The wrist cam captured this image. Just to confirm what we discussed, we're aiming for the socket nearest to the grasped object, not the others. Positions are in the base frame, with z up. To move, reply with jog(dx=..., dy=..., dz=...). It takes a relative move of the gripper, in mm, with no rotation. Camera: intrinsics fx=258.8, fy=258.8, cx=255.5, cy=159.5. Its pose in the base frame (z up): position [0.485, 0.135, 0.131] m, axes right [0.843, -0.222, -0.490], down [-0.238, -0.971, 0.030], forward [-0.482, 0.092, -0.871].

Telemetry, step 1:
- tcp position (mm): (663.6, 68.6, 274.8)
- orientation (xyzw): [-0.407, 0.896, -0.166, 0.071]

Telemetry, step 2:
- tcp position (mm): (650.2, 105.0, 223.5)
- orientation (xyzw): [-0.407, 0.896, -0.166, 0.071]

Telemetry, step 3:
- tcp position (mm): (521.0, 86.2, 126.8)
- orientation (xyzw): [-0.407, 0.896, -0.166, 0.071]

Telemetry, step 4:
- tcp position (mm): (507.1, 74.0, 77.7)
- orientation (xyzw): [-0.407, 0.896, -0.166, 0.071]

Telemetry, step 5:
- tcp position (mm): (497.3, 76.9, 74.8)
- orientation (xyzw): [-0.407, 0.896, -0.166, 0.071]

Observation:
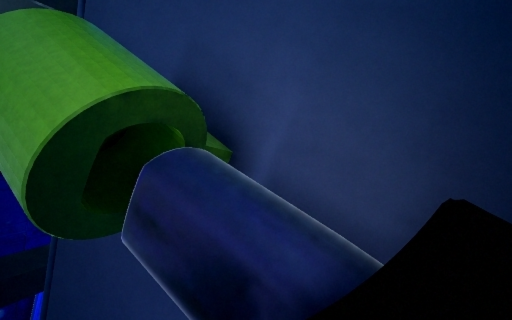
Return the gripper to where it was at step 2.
jog(dx=152.9, dy=28.1, dz=148.7)

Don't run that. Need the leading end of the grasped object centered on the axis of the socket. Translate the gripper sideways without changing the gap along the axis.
jog(dx=-0.5, dy=-0.4, dz=2.3)

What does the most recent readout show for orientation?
[-0.407, 0.896, -0.166, 0.071]
